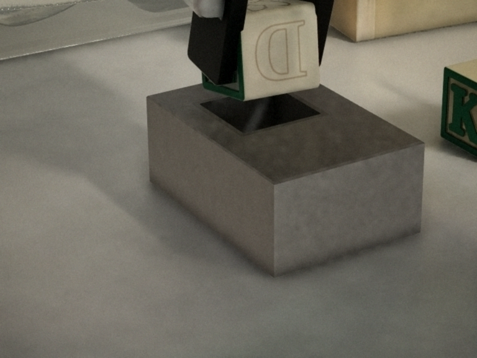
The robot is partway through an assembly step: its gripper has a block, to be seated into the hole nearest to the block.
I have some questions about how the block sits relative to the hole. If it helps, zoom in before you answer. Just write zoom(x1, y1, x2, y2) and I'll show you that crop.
zoom(170, 0, 380, 210)
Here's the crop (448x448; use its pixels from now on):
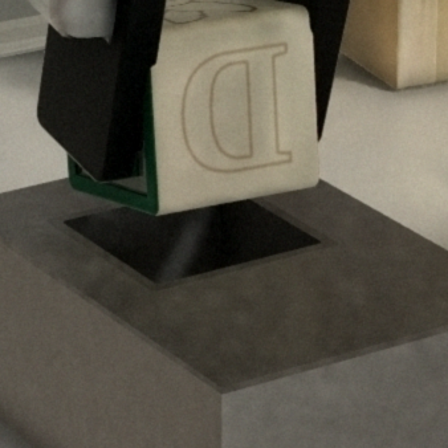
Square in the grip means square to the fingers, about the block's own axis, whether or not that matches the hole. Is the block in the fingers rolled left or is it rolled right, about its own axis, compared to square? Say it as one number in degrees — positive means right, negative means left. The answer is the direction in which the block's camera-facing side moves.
-2
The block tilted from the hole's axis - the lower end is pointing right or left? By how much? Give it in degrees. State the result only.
right, 3 degrees
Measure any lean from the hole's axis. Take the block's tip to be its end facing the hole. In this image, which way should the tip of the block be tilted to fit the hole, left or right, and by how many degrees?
Left, 3 degrees
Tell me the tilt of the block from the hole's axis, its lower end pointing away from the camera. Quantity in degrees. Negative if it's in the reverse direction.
-10
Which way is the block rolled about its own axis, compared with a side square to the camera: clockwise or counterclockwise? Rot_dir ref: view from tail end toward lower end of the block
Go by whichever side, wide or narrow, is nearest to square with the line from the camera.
counterclockwise
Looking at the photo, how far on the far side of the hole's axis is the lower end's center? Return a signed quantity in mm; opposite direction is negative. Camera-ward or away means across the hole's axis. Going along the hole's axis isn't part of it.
+0.6
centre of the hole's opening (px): (190, 231)
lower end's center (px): (193, 188)
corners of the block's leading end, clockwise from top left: (67, 189), (225, 161), (321, 187), (157, 218)
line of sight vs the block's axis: 78 degrees
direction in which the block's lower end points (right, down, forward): [0.06, 0.96, 0.27]
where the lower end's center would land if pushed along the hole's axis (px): (193, 230)
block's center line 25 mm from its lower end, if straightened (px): (192, 43)
